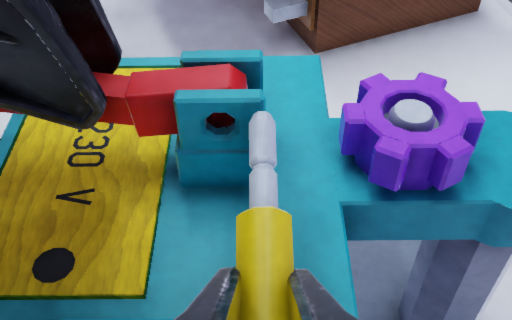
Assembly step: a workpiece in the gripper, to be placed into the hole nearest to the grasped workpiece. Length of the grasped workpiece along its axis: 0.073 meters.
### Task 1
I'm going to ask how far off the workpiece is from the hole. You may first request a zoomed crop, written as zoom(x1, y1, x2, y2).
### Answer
zoom(170, 20, 380, 230)
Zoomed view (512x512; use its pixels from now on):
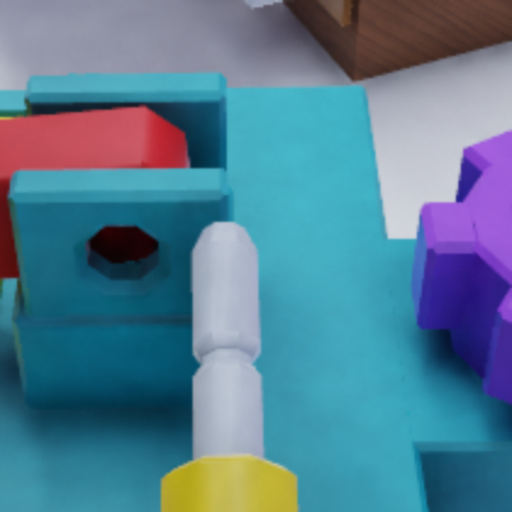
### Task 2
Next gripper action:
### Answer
Swing the workpiece's tail end 2 degrees to the left and 16 degrees nearer to the camera, pivoting on its leading end. Move the workpiece 12.9 mm to the left and 9.0 mm further from the camera. Then slide it straight in.
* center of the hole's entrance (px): (122, 259)
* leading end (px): (224, 231)
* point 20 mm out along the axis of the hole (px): (113, 370)
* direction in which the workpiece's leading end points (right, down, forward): [-0.01, -0.88, 0.48]
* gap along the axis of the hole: 3.6 mm
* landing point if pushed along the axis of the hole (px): (224, 212)
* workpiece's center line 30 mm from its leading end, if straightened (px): (222, 410)
